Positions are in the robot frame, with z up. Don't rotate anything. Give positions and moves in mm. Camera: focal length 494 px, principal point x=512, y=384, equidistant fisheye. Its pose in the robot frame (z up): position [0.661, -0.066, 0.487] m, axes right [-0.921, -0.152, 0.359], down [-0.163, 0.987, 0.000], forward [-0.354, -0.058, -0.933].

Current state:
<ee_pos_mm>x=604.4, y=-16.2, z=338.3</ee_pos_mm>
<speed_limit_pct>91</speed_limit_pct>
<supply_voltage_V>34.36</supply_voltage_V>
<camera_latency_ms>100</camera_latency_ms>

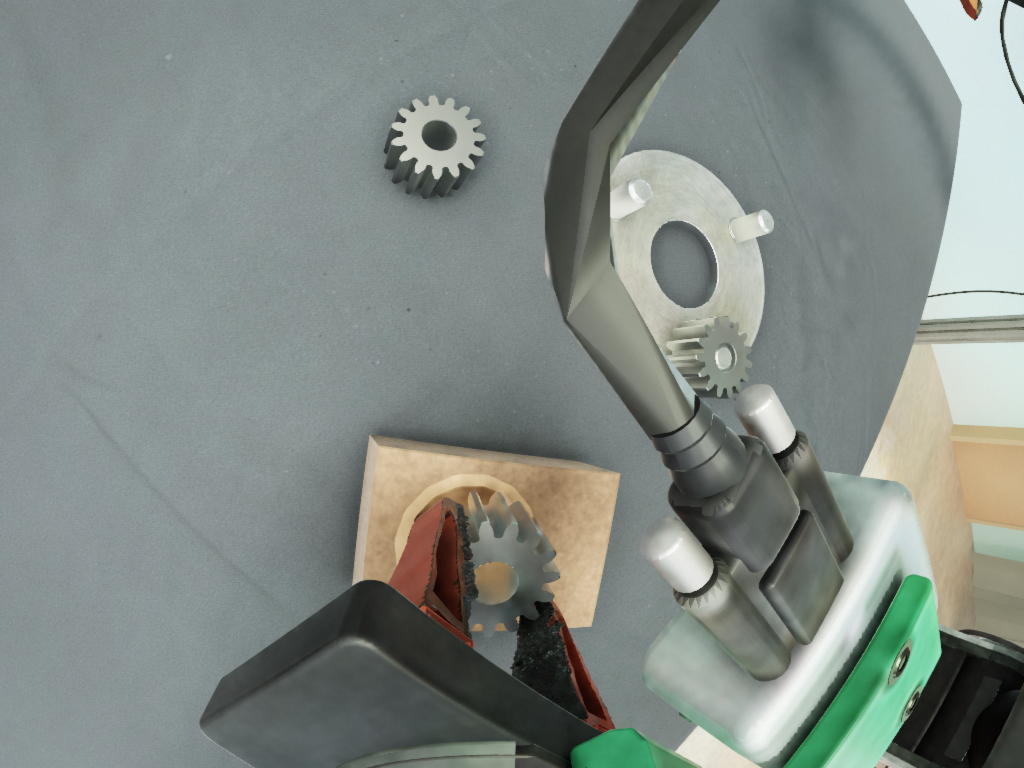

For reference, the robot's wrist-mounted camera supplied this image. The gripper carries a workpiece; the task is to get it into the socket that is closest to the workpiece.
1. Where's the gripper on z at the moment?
338.3 mm
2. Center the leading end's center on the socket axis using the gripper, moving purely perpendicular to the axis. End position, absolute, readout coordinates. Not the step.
x=603.2, y=-11.0, z=338.3
